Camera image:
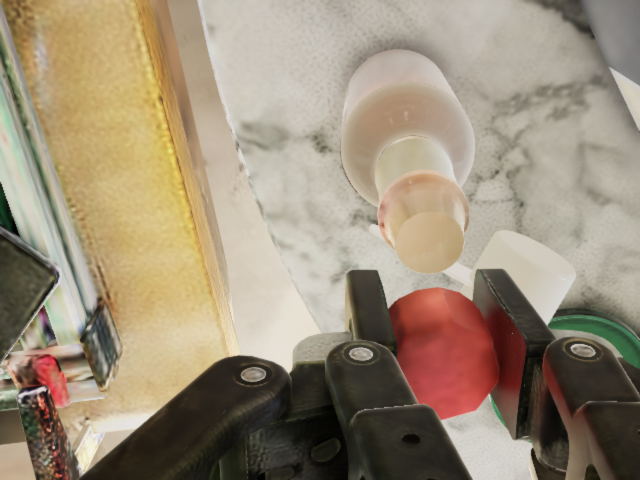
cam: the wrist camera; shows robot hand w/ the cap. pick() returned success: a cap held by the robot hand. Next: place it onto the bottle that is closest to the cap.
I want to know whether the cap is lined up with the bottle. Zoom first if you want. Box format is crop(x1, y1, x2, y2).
crop(290, 190, 540, 440)
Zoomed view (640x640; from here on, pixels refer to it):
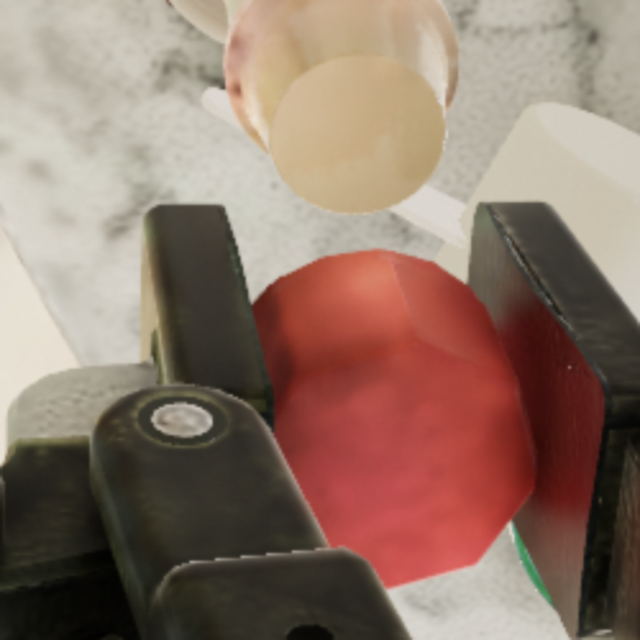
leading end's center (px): (358, 371)
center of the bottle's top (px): (357, 136)
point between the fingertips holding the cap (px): (336, 300)
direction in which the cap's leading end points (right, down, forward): [-0.04, -0.45, 0.89]
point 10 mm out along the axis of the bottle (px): (367, 176)
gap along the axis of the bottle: 35 mm
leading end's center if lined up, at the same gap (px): (395, 298)
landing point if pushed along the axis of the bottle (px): (327, 199)
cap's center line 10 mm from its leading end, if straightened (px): (369, 433)
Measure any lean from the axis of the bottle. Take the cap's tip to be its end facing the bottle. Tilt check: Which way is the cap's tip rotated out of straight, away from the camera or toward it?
The tip is rotated 5° toward the camera.
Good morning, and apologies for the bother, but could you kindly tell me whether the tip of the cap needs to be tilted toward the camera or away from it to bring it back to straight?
Away
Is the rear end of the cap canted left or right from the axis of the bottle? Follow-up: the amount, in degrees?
4° right
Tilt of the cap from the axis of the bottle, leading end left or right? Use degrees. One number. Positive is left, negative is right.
+4
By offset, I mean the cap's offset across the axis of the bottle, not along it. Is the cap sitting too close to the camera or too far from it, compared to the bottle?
Too far
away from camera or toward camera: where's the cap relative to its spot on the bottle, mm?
away from camera, 6 mm
